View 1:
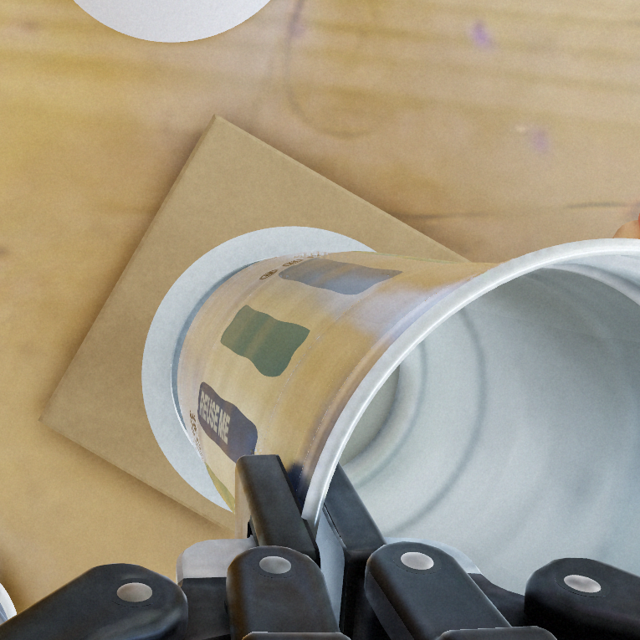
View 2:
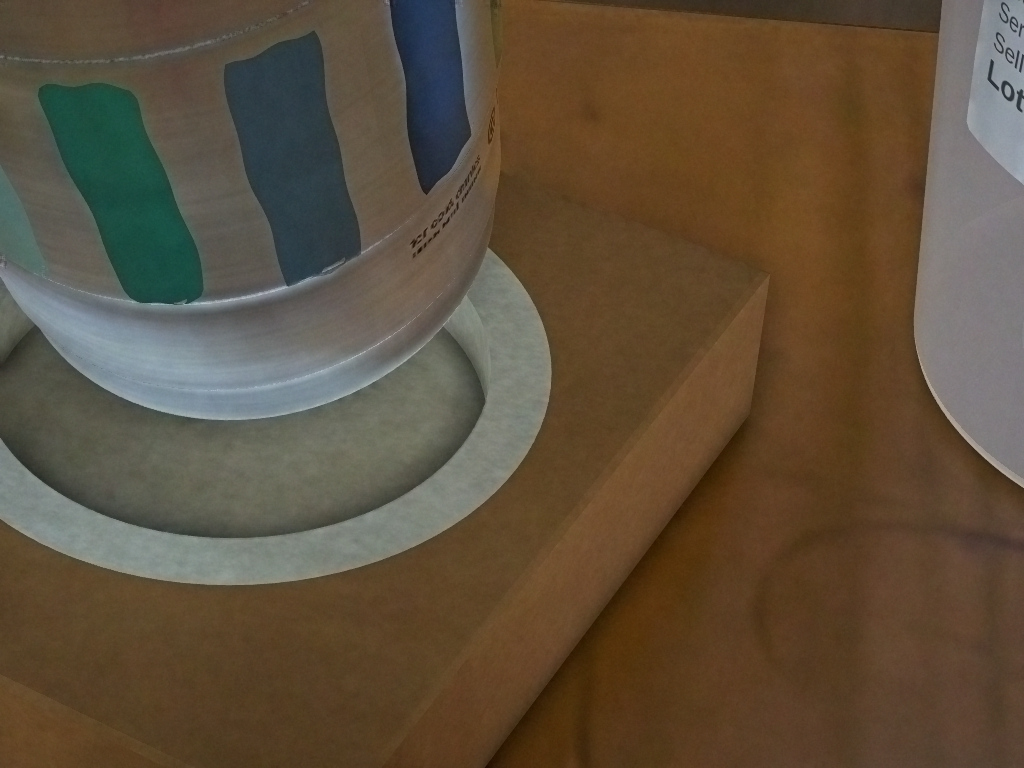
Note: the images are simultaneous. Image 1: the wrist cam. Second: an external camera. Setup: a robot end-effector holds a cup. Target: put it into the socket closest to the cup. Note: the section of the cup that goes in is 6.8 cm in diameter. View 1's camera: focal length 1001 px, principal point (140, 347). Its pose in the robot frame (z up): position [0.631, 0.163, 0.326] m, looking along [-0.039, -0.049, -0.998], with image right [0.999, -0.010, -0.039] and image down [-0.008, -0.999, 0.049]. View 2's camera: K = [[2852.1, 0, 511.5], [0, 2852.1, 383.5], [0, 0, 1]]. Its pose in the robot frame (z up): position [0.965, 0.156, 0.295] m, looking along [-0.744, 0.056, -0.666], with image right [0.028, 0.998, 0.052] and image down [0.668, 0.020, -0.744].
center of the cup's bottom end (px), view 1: (291, 373)
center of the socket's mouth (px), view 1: (290, 376)
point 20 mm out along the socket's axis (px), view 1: (298, 382)
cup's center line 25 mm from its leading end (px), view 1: (328, 395)
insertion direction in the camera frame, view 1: [0.04, -0.05, 1.00]
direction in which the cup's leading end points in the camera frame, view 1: [-0.23, -0.20, 0.95]
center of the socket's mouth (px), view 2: (237, 358)
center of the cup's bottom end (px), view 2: (256, 219)
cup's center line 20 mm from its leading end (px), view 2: (229, 129)
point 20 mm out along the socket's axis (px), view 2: (235, 247)
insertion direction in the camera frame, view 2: [-0.05, 0.74, 0.67]
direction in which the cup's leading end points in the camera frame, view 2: [0.10, 0.53, 0.84]
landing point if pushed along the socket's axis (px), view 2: (257, 347)
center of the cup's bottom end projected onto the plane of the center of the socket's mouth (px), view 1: (282, 367)

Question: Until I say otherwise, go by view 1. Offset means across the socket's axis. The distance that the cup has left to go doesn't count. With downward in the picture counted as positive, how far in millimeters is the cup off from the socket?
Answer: -2.7 mm

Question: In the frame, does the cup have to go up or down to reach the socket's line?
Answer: It has to go down in the frame.

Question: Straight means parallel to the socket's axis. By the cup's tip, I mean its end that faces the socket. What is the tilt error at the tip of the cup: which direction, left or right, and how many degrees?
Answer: Left, 15°

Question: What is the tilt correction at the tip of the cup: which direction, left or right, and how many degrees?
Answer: Right, 15°

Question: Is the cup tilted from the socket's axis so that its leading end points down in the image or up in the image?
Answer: up

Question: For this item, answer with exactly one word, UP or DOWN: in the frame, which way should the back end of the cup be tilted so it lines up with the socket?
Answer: UP

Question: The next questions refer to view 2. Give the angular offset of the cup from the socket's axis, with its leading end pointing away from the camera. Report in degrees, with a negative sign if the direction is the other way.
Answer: 15

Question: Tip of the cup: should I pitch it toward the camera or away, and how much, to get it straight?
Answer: Toward, 15°
